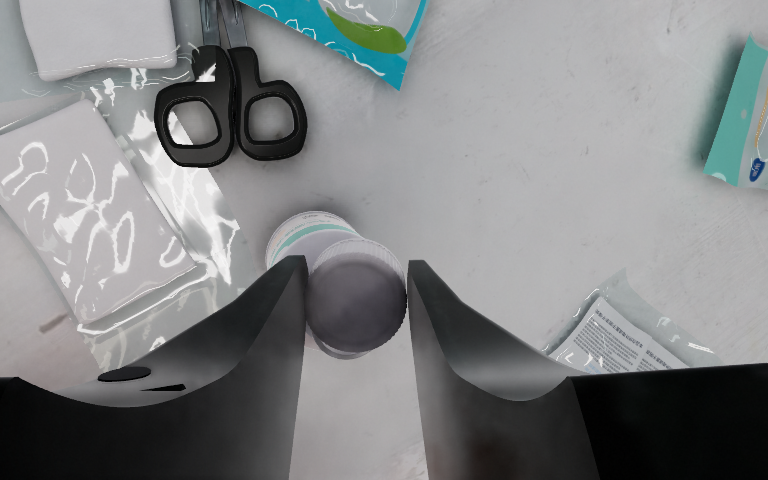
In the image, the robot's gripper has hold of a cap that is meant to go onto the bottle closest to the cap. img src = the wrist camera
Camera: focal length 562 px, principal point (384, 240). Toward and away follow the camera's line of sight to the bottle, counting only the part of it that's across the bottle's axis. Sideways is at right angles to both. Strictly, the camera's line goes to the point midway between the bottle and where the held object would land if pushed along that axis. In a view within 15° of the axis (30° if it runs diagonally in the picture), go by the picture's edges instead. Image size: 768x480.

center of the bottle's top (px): (349, 324)
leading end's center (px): (357, 285)
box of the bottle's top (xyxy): [311, 287, 386, 359]
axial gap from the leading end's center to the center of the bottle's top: 3.2 mm
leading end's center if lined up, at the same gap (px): (351, 327)
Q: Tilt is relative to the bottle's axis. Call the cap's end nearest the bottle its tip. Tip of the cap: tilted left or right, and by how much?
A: Right by 10.3°
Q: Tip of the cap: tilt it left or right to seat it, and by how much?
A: Left by 10.3°
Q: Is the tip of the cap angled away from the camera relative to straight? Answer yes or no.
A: yes
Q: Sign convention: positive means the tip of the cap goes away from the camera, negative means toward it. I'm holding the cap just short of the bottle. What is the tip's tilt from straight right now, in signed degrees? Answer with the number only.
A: 6.8
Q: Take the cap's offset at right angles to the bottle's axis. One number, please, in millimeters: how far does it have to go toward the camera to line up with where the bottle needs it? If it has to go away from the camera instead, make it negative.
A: -10.2 mm
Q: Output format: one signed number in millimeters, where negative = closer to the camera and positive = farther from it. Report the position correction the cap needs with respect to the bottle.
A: 10.2
